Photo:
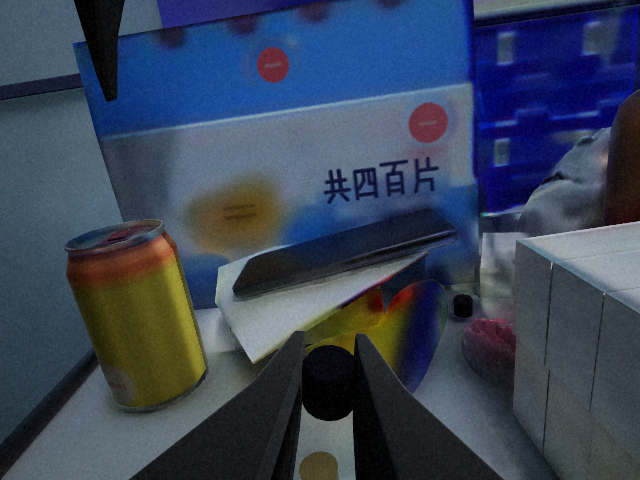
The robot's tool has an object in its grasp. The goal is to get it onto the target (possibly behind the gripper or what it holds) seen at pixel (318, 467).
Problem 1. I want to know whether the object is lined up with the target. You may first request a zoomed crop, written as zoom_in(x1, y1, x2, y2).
zoom_in(250, 310, 420, 480)
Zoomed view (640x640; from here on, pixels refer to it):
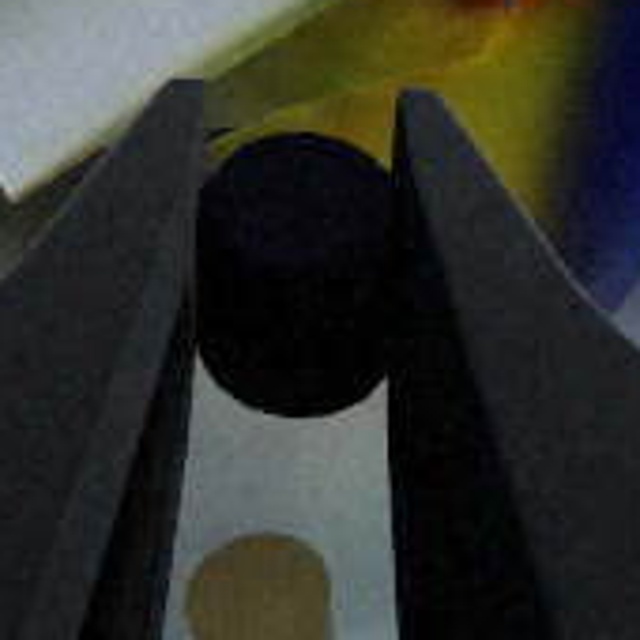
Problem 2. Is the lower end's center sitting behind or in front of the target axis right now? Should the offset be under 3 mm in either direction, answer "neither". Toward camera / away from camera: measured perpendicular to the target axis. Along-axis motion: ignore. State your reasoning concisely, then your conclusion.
Lower end at [296, 337], target at [257, 594]
Gap along the axis ≈ 21.1 mm
Pushed straight on, it lands at [331, 552]
Its miss has a component of 24.5 px away from the viewer
Scale that way ≈ 10.81 px/mm
Offset = 24.5 / 10.81 = 2.3 mm
=> neither
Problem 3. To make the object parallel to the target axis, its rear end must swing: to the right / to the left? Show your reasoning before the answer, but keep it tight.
Lower end at [296, 337]
10 mm back along its center line: [300, 237]
If it were straight, that would be at [277, 225]
The difference has a component of 19.9 px to the right
At about 13.88 px/mm, that's 19.9 / 13.88 = 1.4 mm
Its rear end leans asin(1.4 / 10) = 8° that way, so its lower end points to the left
=> Left
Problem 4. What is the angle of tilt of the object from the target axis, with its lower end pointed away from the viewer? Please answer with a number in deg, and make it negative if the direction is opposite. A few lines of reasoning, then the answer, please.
If it were straight, the object would be seen about 50° from end-on
It's seen about 41° from end-on
Its rear end leans 50 - 41 = 9° toward the viewer, so its lower end points away from the viewer
=> 9
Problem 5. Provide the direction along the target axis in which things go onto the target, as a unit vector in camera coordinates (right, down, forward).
[0.14, 0.94, 0.32]
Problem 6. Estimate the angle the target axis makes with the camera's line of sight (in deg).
42 degrees
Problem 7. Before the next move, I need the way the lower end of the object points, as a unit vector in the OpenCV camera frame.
[-0.02, 0.89, 0.45]
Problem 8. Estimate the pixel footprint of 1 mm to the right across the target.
13.0
